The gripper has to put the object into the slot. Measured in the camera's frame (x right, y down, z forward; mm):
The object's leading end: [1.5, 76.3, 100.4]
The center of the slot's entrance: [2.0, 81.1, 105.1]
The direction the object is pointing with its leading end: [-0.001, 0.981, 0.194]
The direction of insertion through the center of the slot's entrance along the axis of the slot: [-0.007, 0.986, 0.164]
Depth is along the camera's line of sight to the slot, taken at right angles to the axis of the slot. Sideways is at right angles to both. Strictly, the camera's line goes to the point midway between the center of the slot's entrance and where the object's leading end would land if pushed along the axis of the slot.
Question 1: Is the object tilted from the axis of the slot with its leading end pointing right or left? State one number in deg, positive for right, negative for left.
0.3

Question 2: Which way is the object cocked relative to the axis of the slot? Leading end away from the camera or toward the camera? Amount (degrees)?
Away, 1.8°

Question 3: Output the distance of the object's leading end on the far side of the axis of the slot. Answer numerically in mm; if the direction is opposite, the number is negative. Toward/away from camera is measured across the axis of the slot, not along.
-3.9

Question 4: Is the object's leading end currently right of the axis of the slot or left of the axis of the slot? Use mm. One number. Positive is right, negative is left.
-0.5
